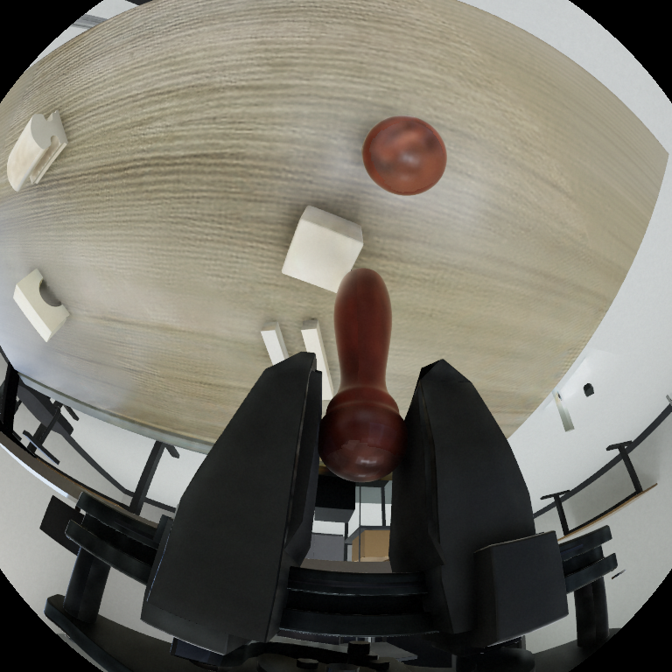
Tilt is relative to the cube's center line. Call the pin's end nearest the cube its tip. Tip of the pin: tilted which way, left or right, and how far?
2° to the right

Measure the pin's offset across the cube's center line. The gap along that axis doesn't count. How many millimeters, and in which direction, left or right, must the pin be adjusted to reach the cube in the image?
17.9 mm, left

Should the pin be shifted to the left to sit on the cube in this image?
Yes

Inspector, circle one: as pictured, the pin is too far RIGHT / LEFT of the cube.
Right
